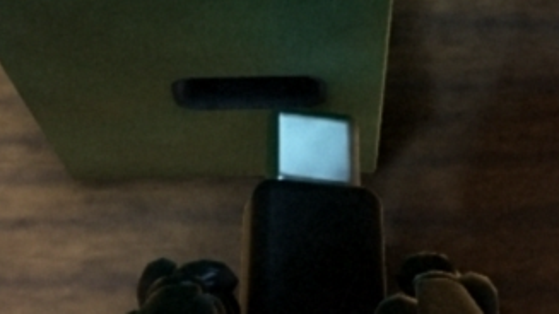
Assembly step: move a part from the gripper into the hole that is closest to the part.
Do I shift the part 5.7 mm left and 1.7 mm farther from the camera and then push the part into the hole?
No. Swing the part's tail end 10° farther from the camera, pivoting on its leading end. Turn it 15° counterclockwise, as seen from its tail end. Then make that move, and slide it straight in.
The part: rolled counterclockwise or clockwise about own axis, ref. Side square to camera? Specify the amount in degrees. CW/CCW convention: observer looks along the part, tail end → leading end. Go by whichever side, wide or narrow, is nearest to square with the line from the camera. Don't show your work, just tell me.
clockwise, 14°
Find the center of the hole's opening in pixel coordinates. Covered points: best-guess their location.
[249, 93]
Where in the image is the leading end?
[312, 112]
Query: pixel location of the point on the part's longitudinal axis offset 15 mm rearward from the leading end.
[313, 279]
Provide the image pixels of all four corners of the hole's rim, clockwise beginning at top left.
[174, 79], [319, 75], [320, 106], [184, 109]
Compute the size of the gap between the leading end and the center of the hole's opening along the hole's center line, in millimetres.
2.5 mm
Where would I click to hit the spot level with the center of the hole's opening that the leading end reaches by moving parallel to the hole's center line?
[312, 85]
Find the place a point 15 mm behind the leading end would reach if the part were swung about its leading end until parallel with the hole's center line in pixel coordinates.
[313, 289]
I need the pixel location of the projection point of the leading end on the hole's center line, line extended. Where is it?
[249, 120]
